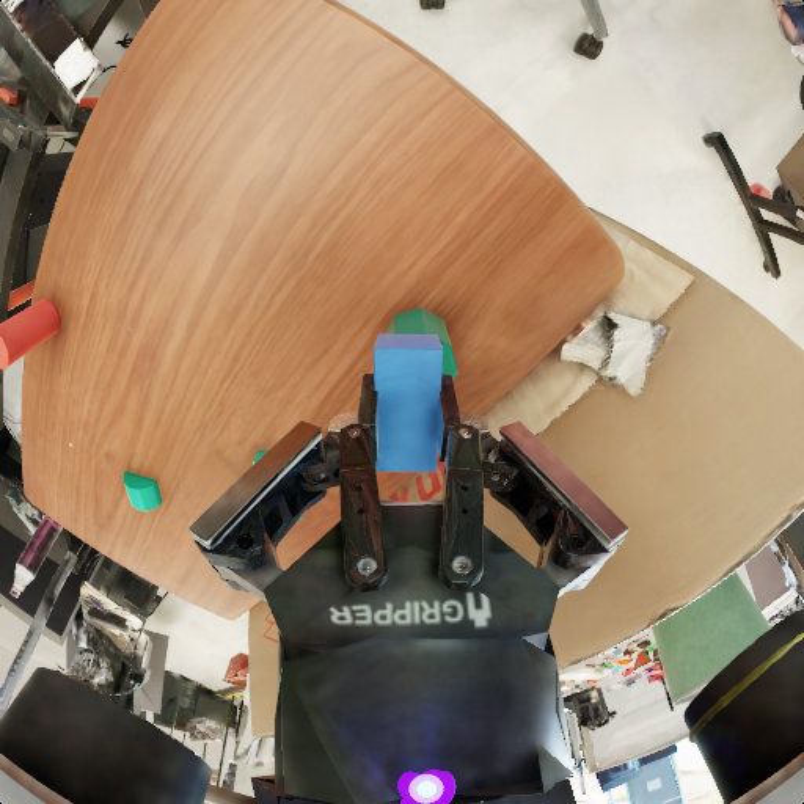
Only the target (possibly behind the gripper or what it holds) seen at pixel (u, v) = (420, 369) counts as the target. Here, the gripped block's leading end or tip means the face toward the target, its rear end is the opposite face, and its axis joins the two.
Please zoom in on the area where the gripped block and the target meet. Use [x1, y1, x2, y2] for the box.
[330, 310, 500, 480]
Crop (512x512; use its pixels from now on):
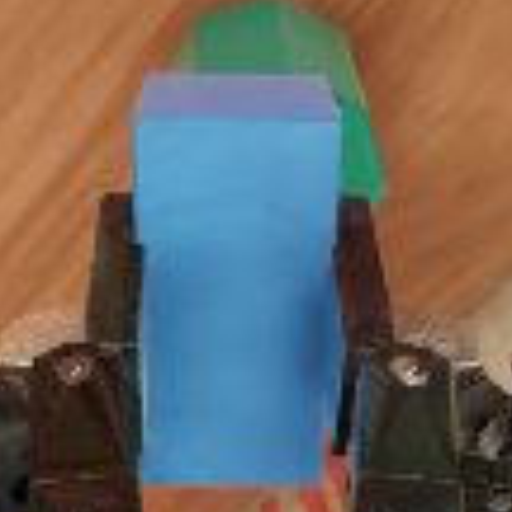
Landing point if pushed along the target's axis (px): (230, 226)
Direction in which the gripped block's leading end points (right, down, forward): [-0.01, -0.37, 0.93]

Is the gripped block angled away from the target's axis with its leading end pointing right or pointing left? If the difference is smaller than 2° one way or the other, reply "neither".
neither
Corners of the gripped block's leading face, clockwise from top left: (144, 71), (325, 74), (309, 401), (147, 400)
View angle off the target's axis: 28°

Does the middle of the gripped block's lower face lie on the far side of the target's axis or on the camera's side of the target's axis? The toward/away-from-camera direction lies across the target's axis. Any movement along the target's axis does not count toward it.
Far side

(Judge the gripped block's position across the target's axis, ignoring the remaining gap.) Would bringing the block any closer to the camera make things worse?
No
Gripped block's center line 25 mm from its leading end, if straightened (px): (235, 329)

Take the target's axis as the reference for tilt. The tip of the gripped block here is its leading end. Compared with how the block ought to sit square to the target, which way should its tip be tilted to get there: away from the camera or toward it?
Toward it

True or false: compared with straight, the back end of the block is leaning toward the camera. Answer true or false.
true
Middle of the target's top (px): (272, 180)

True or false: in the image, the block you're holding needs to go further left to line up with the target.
False

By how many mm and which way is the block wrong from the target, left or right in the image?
8 mm left

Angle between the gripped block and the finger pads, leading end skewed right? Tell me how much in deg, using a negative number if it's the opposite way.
0
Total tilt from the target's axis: 10°
